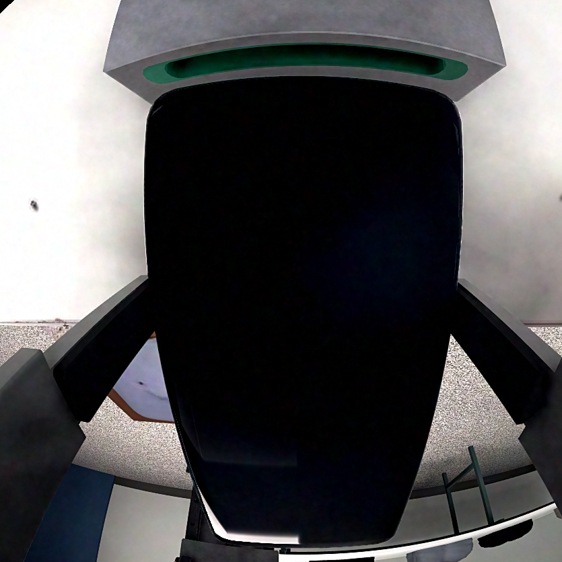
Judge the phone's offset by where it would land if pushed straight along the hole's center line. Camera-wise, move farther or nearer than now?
Farther
